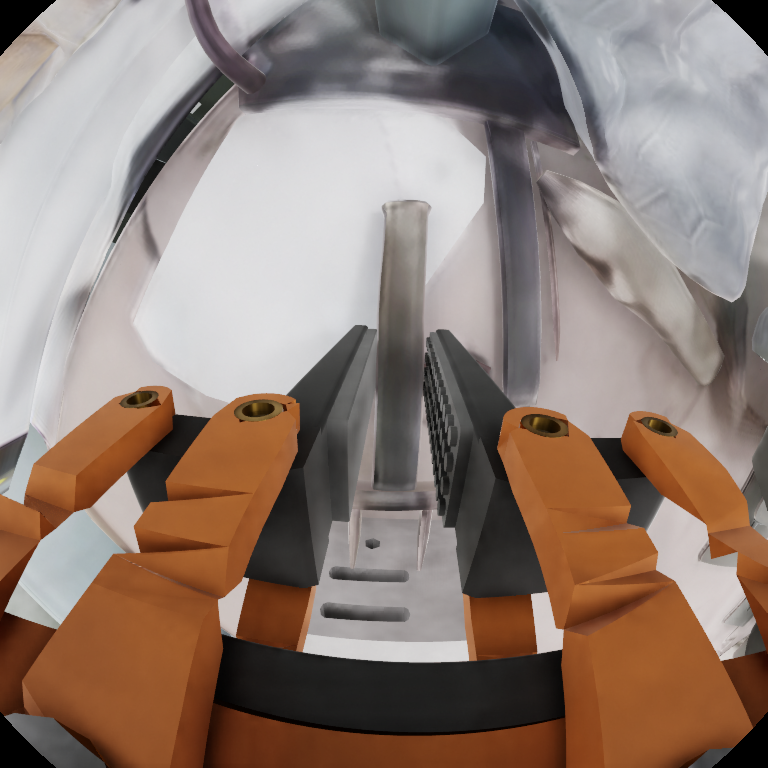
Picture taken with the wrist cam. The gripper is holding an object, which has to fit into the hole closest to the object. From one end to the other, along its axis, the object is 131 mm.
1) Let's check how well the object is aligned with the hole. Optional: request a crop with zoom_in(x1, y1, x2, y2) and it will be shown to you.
zoom_in(200, 270, 600, 670)
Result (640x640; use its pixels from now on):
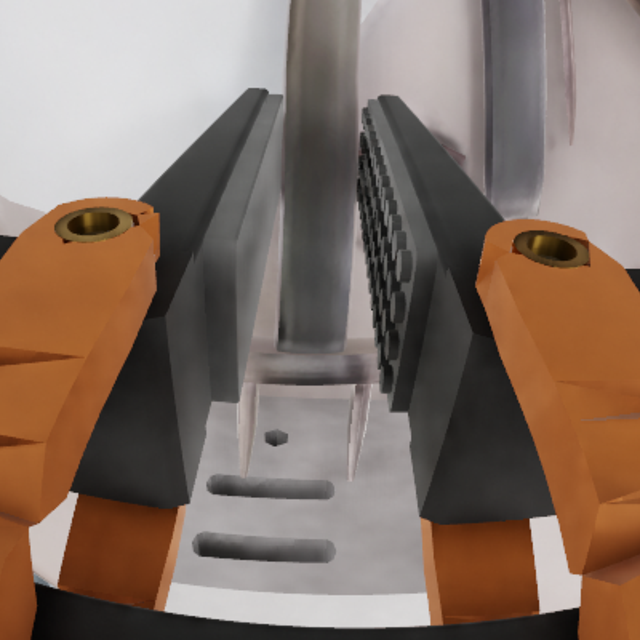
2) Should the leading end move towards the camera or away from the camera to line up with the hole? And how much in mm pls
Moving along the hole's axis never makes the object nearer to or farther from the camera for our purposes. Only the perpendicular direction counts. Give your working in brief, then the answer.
Leading end at (297, 479), hole at (270, 488)
Gap along the axis ≈ 4.0 mm
Pushed straight in, it lands at (296, 490)
Its miss has a component of 2.0 px towards the camera
Scale that way ≈ 3.0 px/mm
Offset = 2.0 / 3.0 = 0.7 mm
So: Away, 0.7 mm
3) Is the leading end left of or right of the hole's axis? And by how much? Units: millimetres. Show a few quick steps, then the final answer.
Leading end at (297, 479), hole at (270, 488)
Gap along the axis ≈ 4.0 mm
Pushed straight in, it lands at (296, 490)
Its miss has a component of 26.3 px right
Scale that way ≈ 4.29 px/mm
Offset = 26.3 / 4.29 = 6.1 mm
So: Right, 6.1 mm
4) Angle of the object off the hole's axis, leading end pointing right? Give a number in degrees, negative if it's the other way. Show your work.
Leading end at (297, 479)
50 mm back along its center line: (308, 269)
If it were straight, that would be at (303, 289)
The difference has a component of 6.3 px right
At about 5.13 px/mm, that's 6.3 / 5.13 = 1.2 mm
Its tail end leans asin(1.2 / 50) = 1° that way, so its leading end points left
So: -1
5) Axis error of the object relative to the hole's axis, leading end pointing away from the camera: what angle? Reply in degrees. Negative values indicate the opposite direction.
-14
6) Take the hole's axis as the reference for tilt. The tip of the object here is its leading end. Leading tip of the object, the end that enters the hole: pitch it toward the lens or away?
Away
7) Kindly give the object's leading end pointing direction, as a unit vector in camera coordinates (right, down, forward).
[-0.04, 1.00, 0.03]
